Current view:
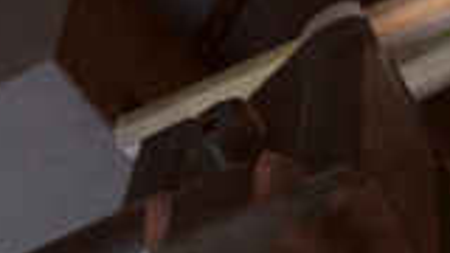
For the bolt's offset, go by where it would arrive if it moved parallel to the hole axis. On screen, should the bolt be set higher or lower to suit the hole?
higher

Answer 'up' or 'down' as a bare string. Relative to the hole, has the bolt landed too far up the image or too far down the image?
down

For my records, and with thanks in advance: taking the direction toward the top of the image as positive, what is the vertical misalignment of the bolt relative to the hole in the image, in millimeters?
-2 mm

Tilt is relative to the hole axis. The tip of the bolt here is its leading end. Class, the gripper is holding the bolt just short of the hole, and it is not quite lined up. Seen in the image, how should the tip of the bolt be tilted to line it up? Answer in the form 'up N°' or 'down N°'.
down 3°

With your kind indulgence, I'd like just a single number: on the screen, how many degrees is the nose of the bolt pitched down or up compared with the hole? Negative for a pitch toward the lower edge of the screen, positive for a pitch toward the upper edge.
+3°

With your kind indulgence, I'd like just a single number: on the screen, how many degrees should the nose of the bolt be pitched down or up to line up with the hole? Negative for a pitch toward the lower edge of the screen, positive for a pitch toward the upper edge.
-3°

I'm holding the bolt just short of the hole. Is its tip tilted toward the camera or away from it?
Away from the camera.

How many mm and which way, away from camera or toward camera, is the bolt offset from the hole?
8 mm toward the camera.

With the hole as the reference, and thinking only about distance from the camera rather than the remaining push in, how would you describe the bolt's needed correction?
Further from the camera
